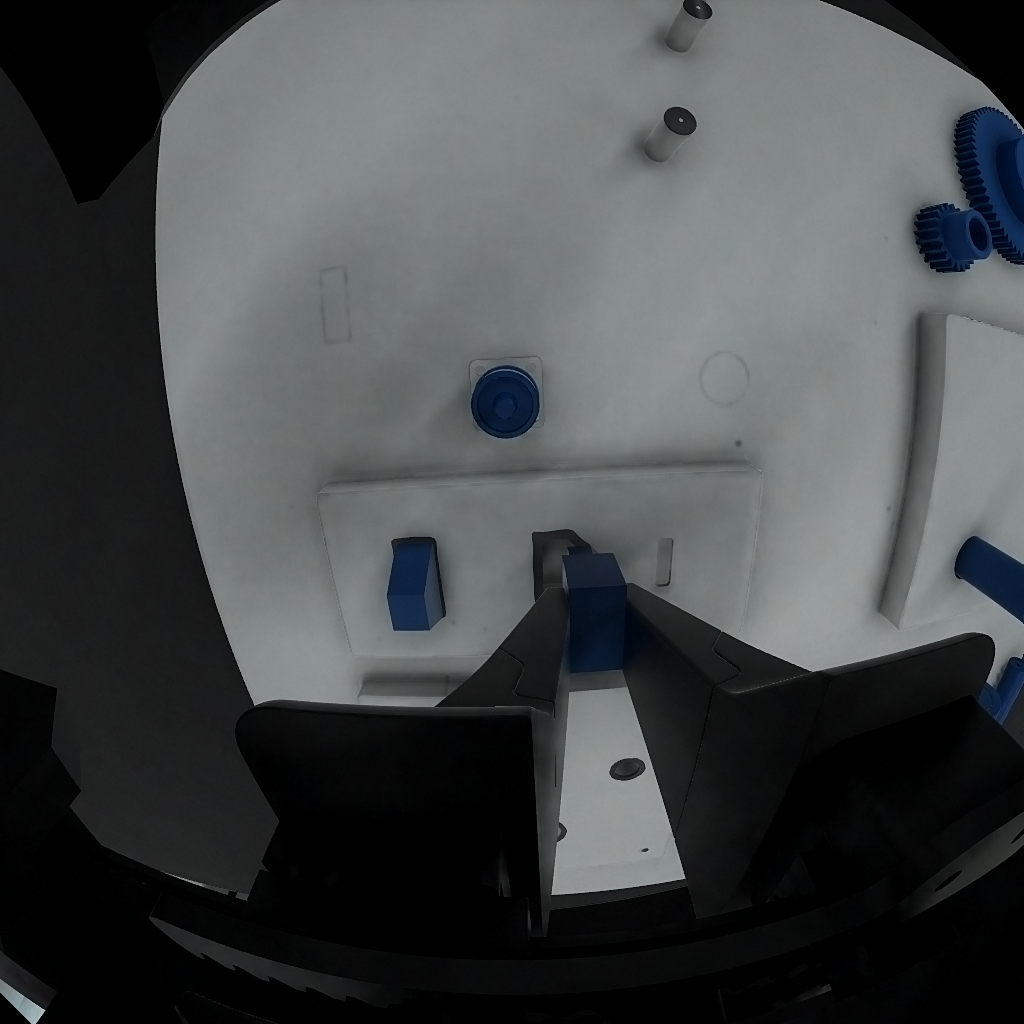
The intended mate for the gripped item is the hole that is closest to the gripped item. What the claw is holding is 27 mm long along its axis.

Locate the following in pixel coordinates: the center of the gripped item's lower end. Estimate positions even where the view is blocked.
(582, 575)

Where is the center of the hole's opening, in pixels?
(562, 572)

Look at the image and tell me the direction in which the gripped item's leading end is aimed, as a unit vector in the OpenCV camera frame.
[0.02, -0.32, 0.95]

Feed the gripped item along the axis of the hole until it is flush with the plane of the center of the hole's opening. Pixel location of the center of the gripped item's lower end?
(582, 574)

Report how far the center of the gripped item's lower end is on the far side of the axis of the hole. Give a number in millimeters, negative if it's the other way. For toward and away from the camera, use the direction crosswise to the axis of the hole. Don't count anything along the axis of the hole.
2

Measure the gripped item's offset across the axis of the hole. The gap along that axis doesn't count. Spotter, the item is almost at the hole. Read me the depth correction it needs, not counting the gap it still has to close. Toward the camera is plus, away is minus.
+2 mm

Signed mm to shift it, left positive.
5 mm

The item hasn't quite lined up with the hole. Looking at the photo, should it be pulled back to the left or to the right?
It should be pulled back to the left.

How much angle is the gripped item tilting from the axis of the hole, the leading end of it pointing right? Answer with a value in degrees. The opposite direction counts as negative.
1

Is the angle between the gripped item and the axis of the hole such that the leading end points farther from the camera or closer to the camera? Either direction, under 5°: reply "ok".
ok

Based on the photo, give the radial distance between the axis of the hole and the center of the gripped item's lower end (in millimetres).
5
